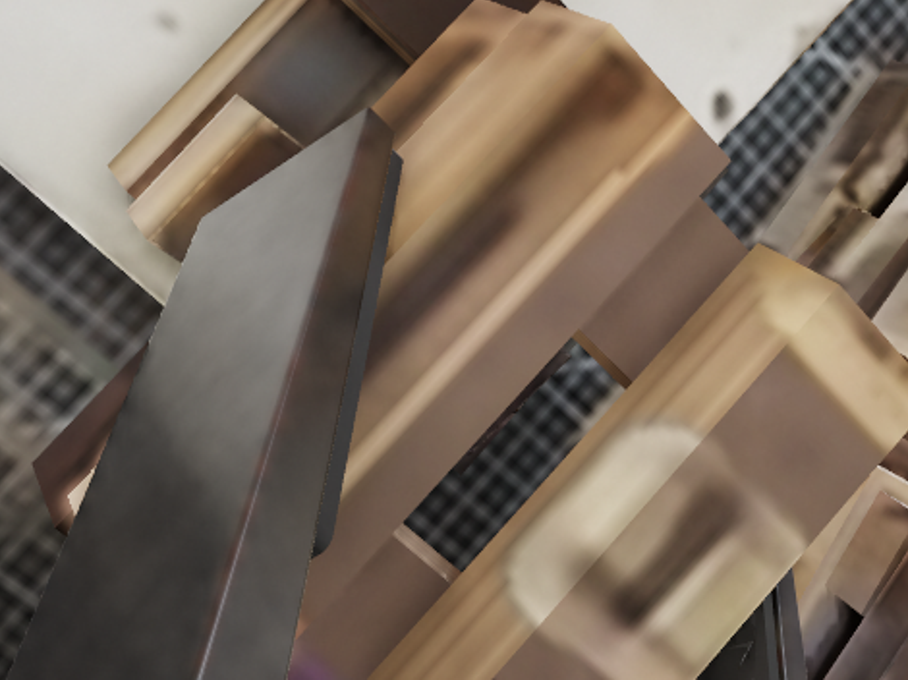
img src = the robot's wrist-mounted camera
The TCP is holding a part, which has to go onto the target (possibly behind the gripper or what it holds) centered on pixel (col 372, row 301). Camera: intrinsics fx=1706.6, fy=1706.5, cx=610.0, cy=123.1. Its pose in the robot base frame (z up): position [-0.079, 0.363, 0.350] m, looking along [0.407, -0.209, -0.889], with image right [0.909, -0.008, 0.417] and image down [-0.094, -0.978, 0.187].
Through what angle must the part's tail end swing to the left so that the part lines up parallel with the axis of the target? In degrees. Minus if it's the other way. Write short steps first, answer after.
Leading end at [439, 384]
30 mm back along its center line: [540, 481]
If it were straight, that would be at [536, 479]
The difference has a component of 4.4 px to the right
At about 9.24 px/mm, that's 4.4 / 9.24 = 0.5 mm
Its tail end leans asin(0.5 / 30) = 1° that way, so its leading end points to the left
Final answer: 1

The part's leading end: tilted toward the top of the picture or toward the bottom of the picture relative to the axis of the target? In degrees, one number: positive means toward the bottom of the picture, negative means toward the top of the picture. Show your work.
Leading end at [439, 384]
30 mm back along its center line: [540, 481]
If it were straight, that would be at [536, 479]
The difference has a component of 3.3 px toward the bottom of the picture
At about 9.18 px/mm, that's 3.3 / 9.18 = 0.4 mm
Its tail end leans asin(0.4 / 30) = 1° that way, so its leading end points toward the top of the picture
Final answer: -1

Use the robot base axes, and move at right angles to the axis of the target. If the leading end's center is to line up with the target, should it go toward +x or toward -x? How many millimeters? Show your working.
Move to the right ≈ 2.5 mm, along [1.00, -0.01, 0.00]
Move toward the bottom of the picture ≈ 0.4 mm, along [-0.01, -1.00, 0.00]
x: 2.5 × 1.0 + 0.4 × -0.01 = 2.5 mm
Final answer: +x, 2.5 mm

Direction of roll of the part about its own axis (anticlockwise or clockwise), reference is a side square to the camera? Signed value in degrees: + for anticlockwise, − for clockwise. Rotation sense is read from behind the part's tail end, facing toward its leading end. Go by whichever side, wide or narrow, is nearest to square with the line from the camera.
1

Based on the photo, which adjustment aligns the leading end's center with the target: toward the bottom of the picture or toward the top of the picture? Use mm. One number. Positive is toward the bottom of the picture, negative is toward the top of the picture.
0.4

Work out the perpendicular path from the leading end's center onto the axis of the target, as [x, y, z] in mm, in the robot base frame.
[2.5, -0.4, 0.0]

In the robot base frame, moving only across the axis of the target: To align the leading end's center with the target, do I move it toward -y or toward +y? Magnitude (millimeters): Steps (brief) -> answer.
Move to the right ≈ 2.5 mm, along [1.00, -0.01, 0.00]
Move toward the bottom of the picture ≈ 0.4 mm, along [-0.01, -1.00, 0.00]
y: 2.5 × -0.01 + 0.4 × -1.0 = -0.4 mm
Final answer: -y, 0.4 mm

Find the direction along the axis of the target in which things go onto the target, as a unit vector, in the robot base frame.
[0.00, 0.00, -1.00]

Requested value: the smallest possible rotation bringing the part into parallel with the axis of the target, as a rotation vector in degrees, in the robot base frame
[-1, -1, 0]

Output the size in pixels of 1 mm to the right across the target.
7.1

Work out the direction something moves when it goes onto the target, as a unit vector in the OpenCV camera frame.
[-0.42, -0.19, 0.89]

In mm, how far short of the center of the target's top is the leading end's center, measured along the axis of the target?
35.0 mm

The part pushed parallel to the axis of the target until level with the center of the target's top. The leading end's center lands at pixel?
[354, 301]

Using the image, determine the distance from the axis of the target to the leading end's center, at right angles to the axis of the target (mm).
2.5 mm
